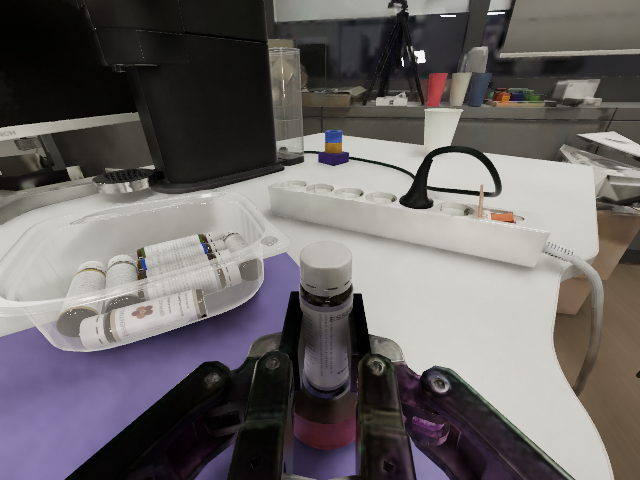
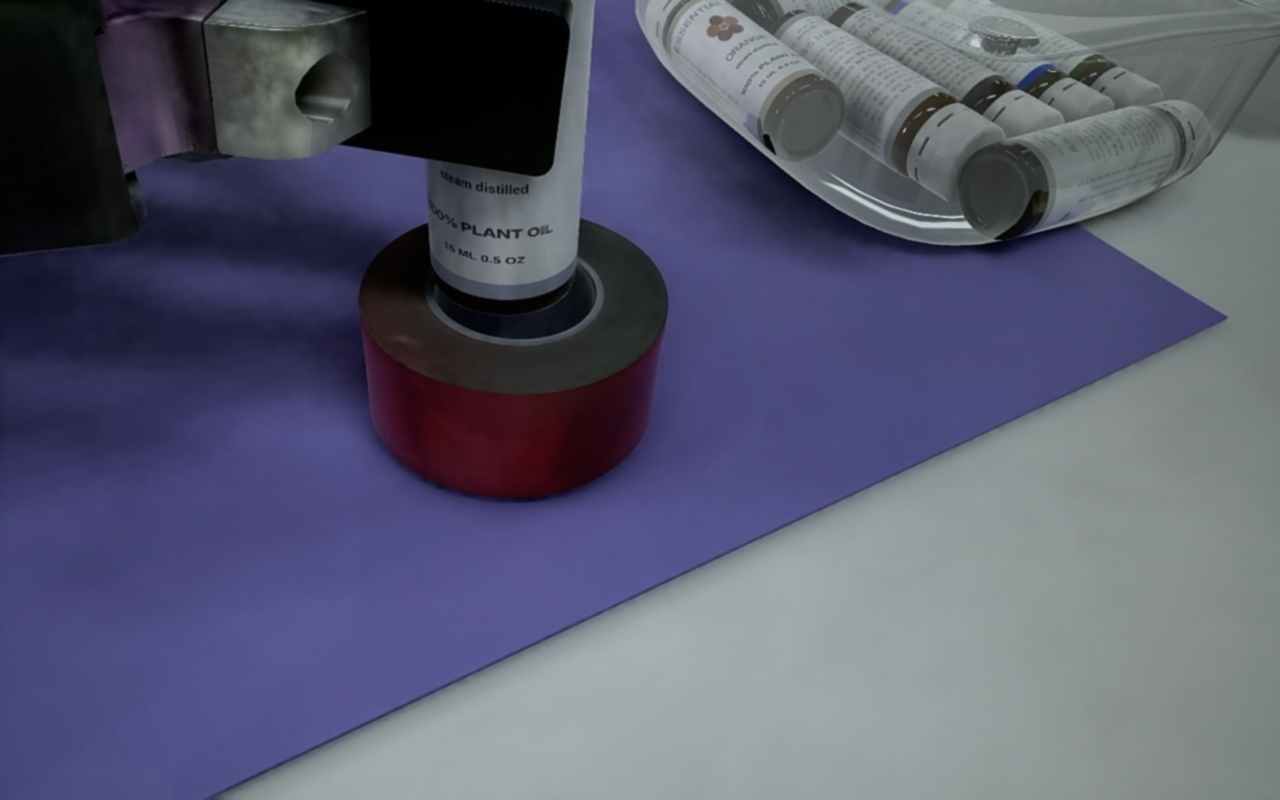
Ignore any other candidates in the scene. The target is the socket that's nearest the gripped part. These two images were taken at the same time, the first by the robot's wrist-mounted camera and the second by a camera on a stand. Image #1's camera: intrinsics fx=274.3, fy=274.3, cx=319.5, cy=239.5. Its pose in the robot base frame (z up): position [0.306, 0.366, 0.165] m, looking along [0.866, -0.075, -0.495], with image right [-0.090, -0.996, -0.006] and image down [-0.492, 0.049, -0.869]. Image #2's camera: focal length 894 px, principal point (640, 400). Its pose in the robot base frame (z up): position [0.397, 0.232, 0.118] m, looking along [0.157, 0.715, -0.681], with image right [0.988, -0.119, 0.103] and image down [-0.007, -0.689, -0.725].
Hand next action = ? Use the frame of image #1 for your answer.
Shift the gripped part 1.7 mm further from the camera. Then push it straight in.
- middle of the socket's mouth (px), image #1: (326, 373)
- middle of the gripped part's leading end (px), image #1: (327, 374)
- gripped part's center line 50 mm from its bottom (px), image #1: (326, 303)
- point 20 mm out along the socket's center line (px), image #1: (326, 349)
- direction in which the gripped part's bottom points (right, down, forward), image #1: [0.02, 0.87, 0.49]
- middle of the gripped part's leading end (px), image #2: (504, 277)
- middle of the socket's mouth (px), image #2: (514, 288)
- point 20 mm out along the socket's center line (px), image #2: (515, 183)
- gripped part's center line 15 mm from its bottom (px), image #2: (504, 197)
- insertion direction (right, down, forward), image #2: [-0.10, 0.73, 0.68]
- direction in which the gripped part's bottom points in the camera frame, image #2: [-0.11, 0.73, 0.67]
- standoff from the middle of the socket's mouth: 2.4 mm
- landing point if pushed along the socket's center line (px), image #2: (504, 288)
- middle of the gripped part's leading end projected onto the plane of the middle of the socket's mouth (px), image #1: (327, 376)
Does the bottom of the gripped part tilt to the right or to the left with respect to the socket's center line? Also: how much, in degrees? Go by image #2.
0 deg
